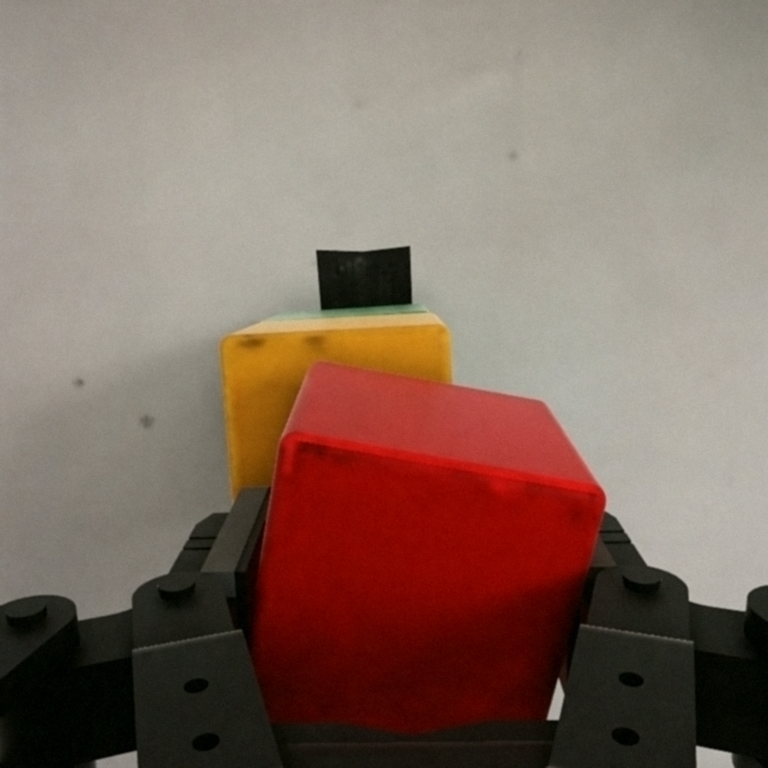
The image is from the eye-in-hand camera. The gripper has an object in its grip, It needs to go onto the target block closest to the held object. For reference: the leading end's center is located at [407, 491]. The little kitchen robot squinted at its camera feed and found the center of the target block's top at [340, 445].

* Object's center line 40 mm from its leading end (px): [413, 591]
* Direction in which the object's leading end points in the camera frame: [0.01, -0.26, 0.97]
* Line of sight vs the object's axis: 22.3°
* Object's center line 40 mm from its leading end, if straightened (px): [411, 561]
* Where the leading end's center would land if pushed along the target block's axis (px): [407, 484]
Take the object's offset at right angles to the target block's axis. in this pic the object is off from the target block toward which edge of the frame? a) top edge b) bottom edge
b
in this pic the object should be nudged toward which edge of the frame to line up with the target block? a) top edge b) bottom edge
a
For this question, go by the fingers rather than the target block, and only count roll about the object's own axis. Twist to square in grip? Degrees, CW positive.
-11.8°
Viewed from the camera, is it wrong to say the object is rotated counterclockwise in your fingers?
Yes
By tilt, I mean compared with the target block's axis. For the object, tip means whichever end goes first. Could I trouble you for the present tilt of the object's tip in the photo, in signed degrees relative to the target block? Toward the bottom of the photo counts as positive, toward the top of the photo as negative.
-7.0°
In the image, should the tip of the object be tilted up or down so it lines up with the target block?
down
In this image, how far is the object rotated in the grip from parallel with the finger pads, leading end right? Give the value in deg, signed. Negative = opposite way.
-0.3
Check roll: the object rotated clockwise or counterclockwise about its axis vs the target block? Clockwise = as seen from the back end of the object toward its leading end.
Clockwise
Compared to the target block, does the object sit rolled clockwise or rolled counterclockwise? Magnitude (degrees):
Clockwise, 13.7°
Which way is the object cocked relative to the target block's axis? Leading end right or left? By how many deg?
Left, 0.4°
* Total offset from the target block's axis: 16.0 mm
